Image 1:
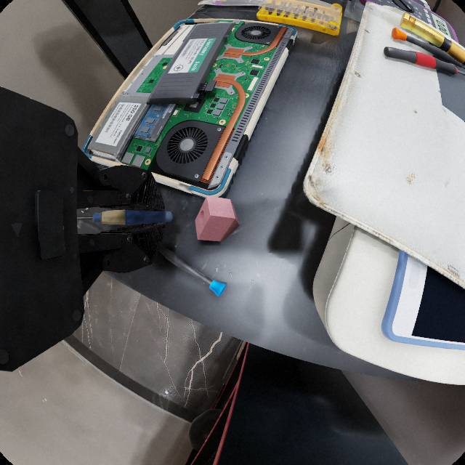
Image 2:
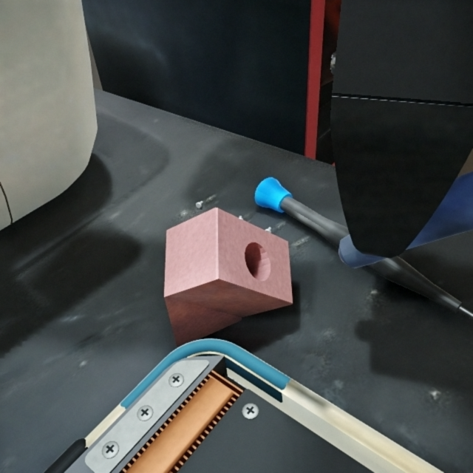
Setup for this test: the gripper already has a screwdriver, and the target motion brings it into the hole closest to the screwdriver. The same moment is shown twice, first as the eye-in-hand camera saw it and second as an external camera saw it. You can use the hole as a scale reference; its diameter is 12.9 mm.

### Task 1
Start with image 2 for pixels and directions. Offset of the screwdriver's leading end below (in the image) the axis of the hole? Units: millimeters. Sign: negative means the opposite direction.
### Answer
6.5
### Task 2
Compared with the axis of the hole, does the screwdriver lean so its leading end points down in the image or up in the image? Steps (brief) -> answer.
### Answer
Leading end at (342, 256)
30 mm back along its center line: (441, 214)
If it were straight, that would be at (443, 224)
The difference has a component of 10.6 px up in the image
At about 3.84 px/mm, that's 10.6 / 3.84 = 2.8 mm
Its tail end leans asin(2.8 / 30) = 5° that way, so its leading end points down in the image
So: down
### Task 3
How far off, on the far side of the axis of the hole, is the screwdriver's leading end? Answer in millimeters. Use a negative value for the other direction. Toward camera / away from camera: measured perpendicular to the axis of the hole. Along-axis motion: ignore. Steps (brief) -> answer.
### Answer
Image 2: leading end at (342, 256), hole at (258, 261)
Image 1: leading end at (172, 216), hole at (201, 217)
Let g be the gap along the axis, d the offset away from image 2's camera, and s the offset downward in image 2
s ≈ 6.5 mm
In image 2 it looks 24.2 mm out along the axis: 0.81 g + 0.58 d - 0.02 s = 24.2
In image 1 it looks 2.4 mm across the axis (down is positive): 0.92 d - 0.4 s = 2.4
Solving: g = 26.1 mm, d = 5.4 mm
So: 5.4
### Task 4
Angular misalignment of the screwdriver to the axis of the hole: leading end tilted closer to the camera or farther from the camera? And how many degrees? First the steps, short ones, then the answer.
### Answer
If it were straight, the screwdriver would be seen about 64° from end-on
It's seen about 68° from end-on
Its tail end leans 68 - 64 = 4° farther from the camera, so its leading end points closer to the camera
So: 4° closer
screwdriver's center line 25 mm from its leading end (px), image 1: (146, 216)
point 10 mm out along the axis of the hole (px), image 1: (191, 216)
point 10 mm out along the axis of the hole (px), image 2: (282, 252)
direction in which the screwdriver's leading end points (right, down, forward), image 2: [-0.75, 0.39, 0.53]
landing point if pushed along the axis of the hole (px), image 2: (273, 277)
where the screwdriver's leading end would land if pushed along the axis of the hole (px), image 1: (198, 219)
